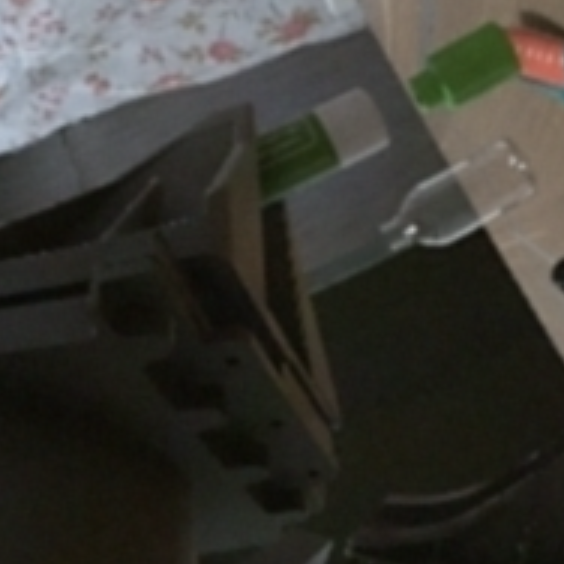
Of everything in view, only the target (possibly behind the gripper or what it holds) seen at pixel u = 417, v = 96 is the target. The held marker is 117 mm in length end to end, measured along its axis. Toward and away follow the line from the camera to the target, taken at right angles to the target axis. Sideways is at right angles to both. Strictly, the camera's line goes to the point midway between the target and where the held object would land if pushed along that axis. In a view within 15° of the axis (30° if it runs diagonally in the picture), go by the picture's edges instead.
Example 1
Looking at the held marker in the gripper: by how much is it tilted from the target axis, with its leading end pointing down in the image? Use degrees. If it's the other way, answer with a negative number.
0
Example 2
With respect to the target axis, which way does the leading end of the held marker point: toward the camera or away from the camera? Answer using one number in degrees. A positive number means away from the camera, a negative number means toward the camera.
+6
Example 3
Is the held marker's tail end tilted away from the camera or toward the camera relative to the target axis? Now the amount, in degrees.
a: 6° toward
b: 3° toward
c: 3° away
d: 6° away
a
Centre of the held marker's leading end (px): x=374, y=115
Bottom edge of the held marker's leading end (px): x=389, y=144
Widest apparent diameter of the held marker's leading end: 64 px
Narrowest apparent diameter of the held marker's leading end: 12 px
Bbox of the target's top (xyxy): [407, 79, 426, 113]
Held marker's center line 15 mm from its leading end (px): x=322, y=141
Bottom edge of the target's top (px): x=426, y=114
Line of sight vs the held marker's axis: 79°
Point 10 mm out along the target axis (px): x=383, y=114
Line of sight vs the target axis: 82°
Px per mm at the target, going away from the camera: 0.5
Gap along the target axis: 12.4 mm
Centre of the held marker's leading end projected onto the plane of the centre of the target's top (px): x=415, y=94
